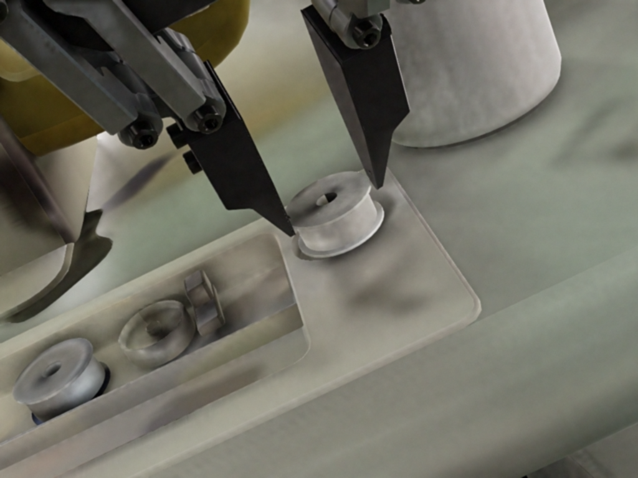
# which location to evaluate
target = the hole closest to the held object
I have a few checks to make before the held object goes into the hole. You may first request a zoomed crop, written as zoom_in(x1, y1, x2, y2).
zoom_in(250, 140, 450, 340)
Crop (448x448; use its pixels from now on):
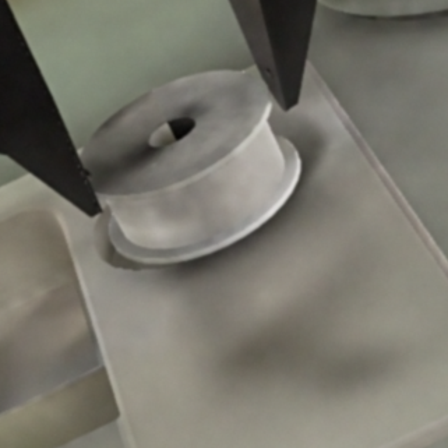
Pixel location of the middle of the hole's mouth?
(190, 201)
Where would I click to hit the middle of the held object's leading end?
(205, 199)
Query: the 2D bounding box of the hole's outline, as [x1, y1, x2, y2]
[91, 137, 292, 270]
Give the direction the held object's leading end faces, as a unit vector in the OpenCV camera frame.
[0.40, 0.78, 0.49]
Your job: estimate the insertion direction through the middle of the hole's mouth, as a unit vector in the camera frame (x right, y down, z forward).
[0.39, 0.78, 0.48]
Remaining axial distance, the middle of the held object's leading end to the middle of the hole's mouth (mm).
2 mm
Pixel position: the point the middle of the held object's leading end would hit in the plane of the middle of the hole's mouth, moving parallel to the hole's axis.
(210, 210)
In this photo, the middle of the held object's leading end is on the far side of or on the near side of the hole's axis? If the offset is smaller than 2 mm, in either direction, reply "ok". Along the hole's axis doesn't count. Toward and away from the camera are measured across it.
Near side
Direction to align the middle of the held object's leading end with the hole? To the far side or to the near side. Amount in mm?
Far side, 4 mm
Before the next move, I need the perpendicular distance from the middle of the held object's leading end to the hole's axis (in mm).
5 mm
